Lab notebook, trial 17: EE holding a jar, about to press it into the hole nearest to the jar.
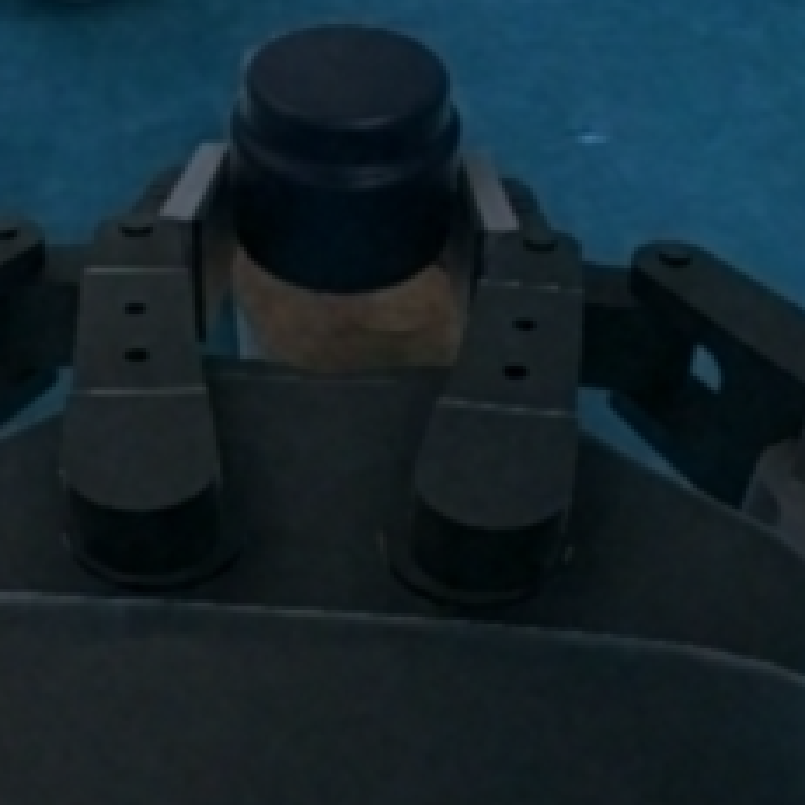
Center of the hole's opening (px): (393, 260)
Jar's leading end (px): (341, 226)
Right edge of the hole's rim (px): (482, 263)
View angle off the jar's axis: 49.8 degrees
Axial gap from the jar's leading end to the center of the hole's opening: 32.8 mm
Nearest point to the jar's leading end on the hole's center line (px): (403, 157)
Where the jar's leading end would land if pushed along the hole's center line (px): (338, 328)

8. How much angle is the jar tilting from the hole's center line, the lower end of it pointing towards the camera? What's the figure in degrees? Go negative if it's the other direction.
+6.7

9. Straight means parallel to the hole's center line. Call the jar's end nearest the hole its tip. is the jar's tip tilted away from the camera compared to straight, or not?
no

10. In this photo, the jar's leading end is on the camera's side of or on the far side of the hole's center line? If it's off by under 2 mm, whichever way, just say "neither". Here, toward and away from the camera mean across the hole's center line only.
Camera's side

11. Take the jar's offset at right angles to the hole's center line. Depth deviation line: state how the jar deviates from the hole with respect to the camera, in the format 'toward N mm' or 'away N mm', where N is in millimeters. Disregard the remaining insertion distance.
toward 20.6 mm
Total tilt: 6.7 degrees
